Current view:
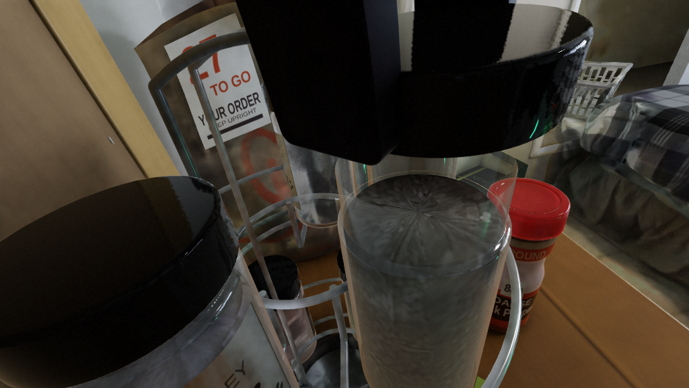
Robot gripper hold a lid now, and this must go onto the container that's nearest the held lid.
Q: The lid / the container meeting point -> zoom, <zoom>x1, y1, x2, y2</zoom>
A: <zoom>280, 0, 650, 370</zoom>
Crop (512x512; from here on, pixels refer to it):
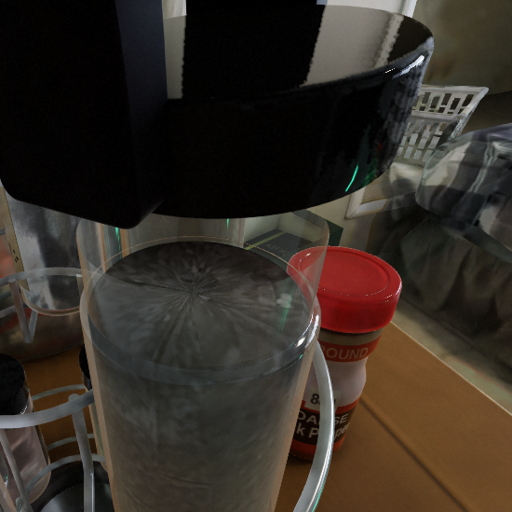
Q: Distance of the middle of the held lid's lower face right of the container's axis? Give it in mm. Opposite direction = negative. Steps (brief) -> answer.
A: Lower end at (214, 135), container at (192, 289)
Gap along the axis ≈ 28.3 mm
Pushed straight on, it lands at (207, 289)
Its miss has a component of 15.0 px right
Scale that way ≈ 5.57 px/mm
Offset = 15.0 / 5.57 = 2.7 mm
So: 2.7
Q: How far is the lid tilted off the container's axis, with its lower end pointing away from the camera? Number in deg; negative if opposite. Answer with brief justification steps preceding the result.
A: If it were straight, the lid would be seen about 74° from end-on
It's seen about 67° from end-on
Its upper end leans 74 - 67 = 7° toward the camera, so its lower end points away from the camera
So: 7
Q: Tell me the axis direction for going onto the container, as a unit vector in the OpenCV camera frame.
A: [0.12, 0.83, 0.55]
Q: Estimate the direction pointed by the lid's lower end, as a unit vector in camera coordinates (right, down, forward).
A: [0.14, 0.76, 0.63]
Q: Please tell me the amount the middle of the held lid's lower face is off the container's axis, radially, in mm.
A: 2.7 mm
